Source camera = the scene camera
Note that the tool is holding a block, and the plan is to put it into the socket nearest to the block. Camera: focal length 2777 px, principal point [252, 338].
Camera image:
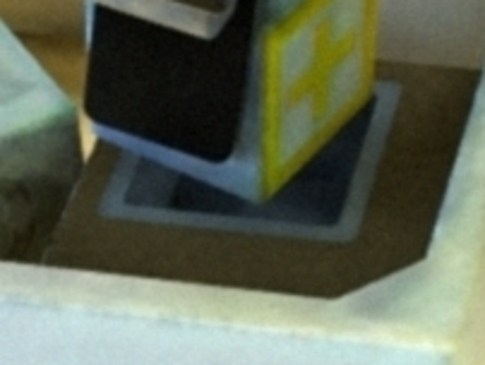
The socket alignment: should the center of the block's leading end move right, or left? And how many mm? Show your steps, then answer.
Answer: Lower end at [232, 117], socket at [252, 148]
Gap along the axis ≈ 2.3 mm
Pushed straight in, it lands at [233, 130]
Its miss has a component of 17.3 px left
Scale that way ≈ 7.06 px/mm
Offset = 17.3 / 7.06 = 2.5 mm
=> 2.5 mm right
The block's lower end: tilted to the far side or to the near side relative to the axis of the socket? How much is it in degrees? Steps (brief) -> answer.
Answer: If it were straight, the block would be seen about 53° from end-on
It's seen about 52° from end-on
Its back end leans 53 - 52 = 1° to the near side, so its lower end points to the far side
=> 1° to the far side
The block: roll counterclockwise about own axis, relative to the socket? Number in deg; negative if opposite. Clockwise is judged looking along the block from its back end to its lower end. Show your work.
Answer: Across its lower end, its midline runs from [147, 82] to [321, 153]
Matched to the socket, that would run from [131, 103] to [335, 131]
So it's rolled about 21° clockwise
=> -21
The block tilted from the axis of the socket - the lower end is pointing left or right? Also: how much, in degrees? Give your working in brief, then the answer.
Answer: Lower end at [232, 117]
10 mm back along its center line: [231, 60]
If it were straight, that would be at [228, 60]
The difference has a component of 3.1 px right
At about 7.19 px/mm, that's 3.1 / 7.19 = 0.4 mm
Its back end leans asin(0.4 / 10) = 2° that way, so its lower end points left
=> 2° left
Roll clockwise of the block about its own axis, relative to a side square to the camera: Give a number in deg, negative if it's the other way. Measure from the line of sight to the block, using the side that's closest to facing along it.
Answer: 35
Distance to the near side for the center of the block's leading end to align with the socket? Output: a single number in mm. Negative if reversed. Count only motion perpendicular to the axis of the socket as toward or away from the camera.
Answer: 4.4
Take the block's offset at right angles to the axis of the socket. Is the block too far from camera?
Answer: Yes
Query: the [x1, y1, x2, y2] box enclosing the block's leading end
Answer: [86, 31, 377, 209]
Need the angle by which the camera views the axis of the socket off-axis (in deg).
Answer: 52
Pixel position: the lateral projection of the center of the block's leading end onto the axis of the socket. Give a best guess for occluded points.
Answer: [251, 135]
